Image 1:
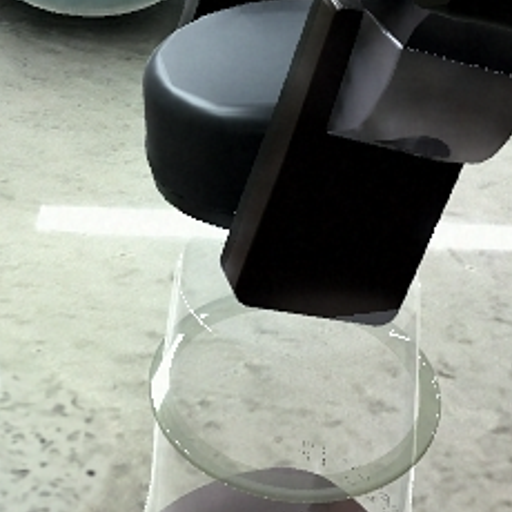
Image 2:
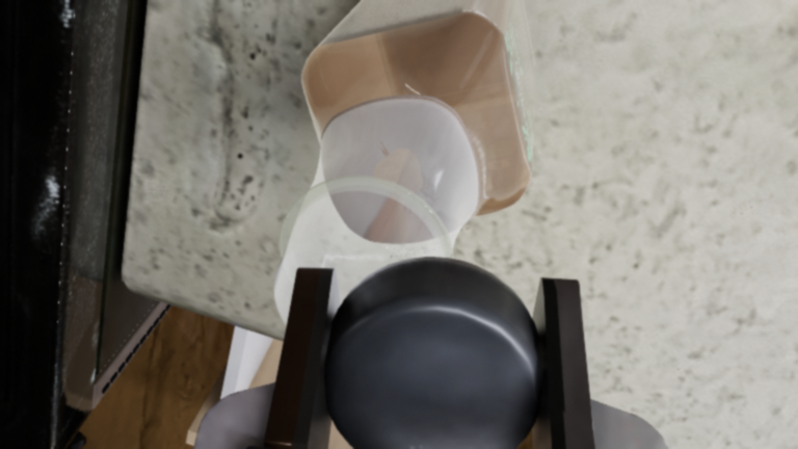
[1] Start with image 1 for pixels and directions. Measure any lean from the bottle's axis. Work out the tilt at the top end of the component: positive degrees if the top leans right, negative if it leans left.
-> -7°

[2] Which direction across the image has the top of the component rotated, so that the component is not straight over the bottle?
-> Left

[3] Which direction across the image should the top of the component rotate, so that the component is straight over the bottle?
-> Right

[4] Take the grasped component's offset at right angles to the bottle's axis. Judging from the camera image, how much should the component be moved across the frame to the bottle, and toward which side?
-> 1.3 mm toward the right

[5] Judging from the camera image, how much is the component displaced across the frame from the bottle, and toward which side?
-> 1.3 mm toward the left

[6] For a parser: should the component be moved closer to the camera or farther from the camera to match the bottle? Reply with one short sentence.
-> It should be moved closer to the camera.

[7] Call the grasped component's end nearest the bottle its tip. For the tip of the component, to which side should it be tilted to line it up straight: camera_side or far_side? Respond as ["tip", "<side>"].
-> ["tip", "far_side"]

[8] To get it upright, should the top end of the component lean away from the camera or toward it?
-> toward

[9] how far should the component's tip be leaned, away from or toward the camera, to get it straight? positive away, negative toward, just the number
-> +3°
